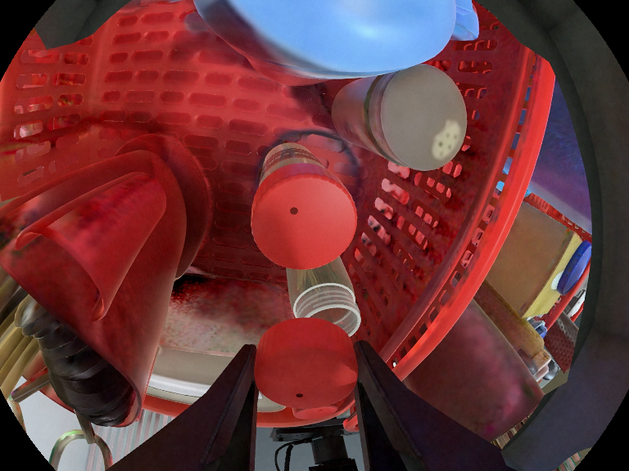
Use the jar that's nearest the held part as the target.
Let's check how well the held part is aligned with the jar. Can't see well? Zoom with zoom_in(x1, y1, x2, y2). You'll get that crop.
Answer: zoom_in(210, 260, 400, 450)
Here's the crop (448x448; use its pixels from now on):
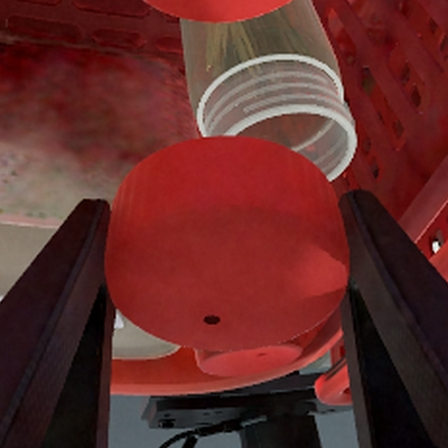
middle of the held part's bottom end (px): (225, 224)
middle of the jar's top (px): (285, 159)
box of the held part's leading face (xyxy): [111, 135, 339, 291]
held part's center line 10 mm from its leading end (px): (227, 262)
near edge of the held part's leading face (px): (203, 135)
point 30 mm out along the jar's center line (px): (316, 272)
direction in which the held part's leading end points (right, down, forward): [-0.05, -0.28, 0.96]
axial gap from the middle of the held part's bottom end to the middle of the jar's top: 21.7 mm
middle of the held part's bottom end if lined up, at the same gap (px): (306, 238)
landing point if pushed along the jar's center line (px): (212, 140)
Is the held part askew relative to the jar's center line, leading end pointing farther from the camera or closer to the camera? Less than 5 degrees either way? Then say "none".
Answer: farther
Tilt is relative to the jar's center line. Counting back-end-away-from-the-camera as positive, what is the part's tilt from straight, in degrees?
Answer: -14 degrees
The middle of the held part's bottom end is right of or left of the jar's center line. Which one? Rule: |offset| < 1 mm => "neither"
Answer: left
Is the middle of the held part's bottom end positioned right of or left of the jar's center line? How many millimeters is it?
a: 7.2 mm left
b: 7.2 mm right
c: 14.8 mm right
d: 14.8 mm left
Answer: d
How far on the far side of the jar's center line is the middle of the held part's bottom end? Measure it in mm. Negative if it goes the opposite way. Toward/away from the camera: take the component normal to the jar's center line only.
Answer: -12.2
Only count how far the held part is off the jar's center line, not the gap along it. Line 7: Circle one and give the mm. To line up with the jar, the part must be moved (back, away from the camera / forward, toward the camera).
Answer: Back, away from the camera, 12.2 mm
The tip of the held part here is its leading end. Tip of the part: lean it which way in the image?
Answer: Left
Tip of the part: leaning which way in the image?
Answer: Right
